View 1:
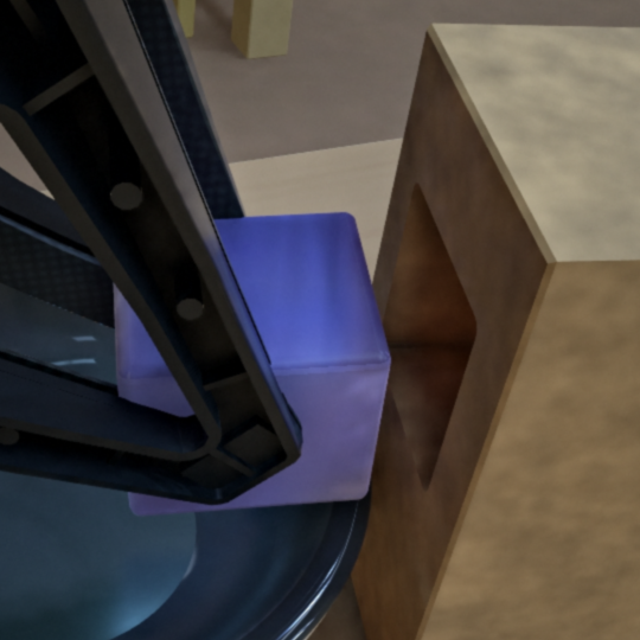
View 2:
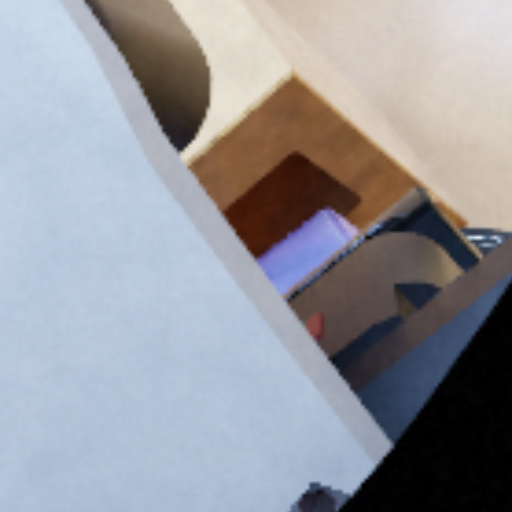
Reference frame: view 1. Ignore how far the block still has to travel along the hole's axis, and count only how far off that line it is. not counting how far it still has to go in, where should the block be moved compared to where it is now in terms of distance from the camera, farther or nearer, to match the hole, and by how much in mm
nearer, 5 mm
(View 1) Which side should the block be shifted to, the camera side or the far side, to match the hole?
The camera side, 5 mm.
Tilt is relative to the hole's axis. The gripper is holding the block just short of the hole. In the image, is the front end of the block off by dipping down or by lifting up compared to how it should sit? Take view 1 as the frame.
up
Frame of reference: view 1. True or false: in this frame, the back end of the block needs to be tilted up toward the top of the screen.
True
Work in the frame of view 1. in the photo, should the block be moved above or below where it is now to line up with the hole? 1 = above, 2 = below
1
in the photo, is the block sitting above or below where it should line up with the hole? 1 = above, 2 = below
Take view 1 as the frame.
2
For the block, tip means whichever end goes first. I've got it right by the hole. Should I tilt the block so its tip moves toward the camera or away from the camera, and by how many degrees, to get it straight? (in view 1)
Tip away from the camera, 4°
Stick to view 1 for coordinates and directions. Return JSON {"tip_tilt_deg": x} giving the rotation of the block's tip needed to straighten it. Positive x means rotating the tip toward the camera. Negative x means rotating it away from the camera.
{"tip_tilt_deg": -4}
